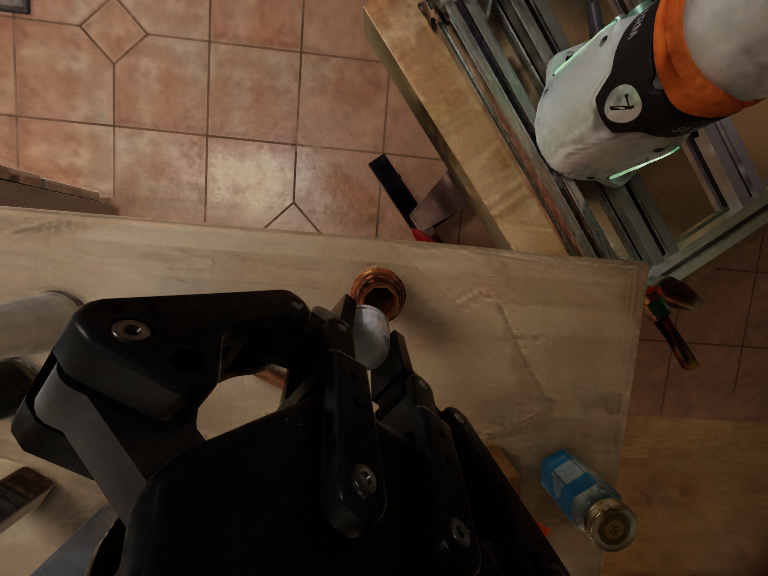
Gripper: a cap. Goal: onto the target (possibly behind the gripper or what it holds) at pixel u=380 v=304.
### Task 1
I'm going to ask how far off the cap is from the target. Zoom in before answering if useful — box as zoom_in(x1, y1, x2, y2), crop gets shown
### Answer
zoom_in(300, 280, 420, 400)
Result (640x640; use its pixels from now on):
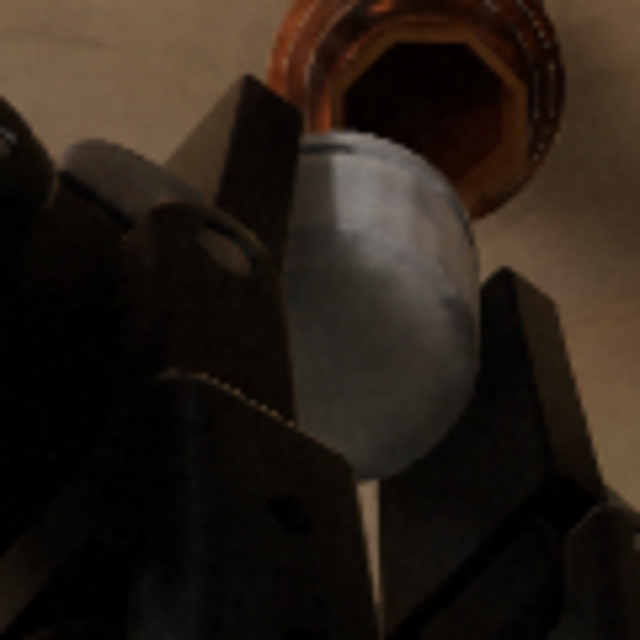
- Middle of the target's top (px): (428, 128)
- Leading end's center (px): (334, 261)
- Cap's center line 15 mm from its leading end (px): (330, 336)
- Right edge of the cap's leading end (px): (477, 260)
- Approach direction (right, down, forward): [-0.05, -0.09, 0.99]
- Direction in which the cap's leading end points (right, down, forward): [-0.05, -0.33, 0.94]
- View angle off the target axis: 9 degrees
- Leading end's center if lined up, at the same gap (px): (436, 152)
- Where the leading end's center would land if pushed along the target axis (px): (337, 225)
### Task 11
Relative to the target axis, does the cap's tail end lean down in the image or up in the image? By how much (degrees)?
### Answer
14 degrees down
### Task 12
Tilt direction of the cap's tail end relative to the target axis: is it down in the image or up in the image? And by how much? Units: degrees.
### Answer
14 degrees down
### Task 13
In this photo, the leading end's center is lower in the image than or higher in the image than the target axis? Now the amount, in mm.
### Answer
11.3 mm lower
